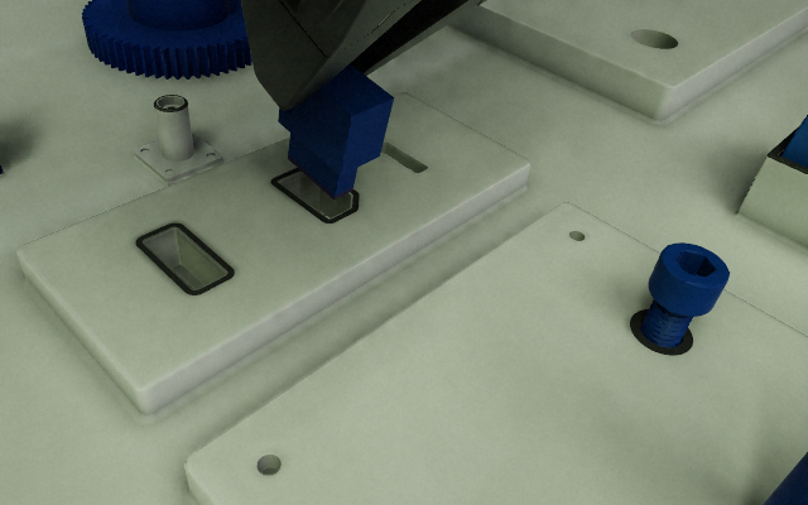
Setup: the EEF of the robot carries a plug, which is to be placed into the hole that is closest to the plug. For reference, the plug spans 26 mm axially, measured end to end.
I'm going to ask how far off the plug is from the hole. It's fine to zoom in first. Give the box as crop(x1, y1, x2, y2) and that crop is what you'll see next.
crop(150, 20, 430, 300)
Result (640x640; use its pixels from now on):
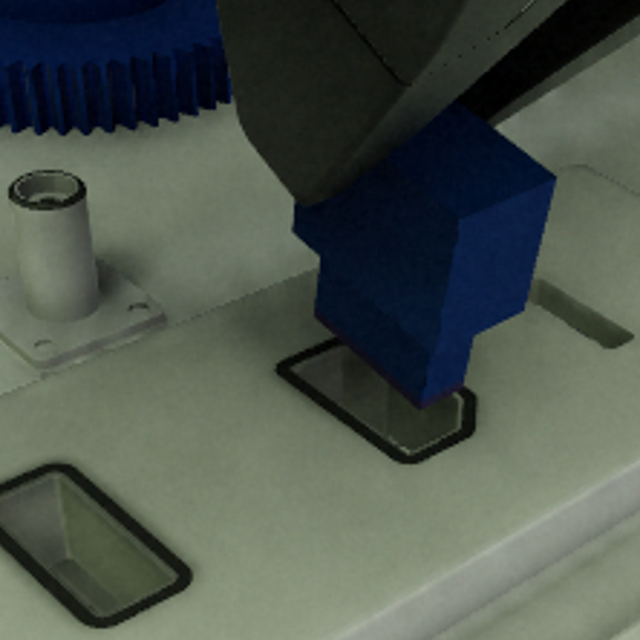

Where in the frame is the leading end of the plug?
(394, 348)

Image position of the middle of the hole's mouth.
(383, 391)

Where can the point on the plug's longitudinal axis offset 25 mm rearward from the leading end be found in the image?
(429, 145)

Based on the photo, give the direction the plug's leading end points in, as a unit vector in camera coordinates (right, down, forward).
[-0.21, 0.65, 0.73]

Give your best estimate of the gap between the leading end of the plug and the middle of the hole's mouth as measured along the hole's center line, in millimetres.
6.4 mm

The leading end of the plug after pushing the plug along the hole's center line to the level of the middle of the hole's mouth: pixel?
(394, 398)

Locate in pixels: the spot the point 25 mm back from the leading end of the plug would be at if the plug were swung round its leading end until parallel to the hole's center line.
(398, 123)

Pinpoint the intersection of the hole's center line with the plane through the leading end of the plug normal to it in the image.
(384, 340)

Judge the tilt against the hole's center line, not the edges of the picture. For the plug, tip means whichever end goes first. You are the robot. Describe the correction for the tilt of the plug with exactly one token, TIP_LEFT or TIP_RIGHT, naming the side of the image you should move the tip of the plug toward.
TIP_RIGHT

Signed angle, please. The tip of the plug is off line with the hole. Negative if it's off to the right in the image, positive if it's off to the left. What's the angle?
6°

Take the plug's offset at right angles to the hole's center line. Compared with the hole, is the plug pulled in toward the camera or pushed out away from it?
Pulled in

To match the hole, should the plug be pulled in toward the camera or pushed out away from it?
Pushed out

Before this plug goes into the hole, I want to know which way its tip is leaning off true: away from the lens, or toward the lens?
Away from the lens

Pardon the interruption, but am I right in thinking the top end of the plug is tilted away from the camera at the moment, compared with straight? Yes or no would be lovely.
No
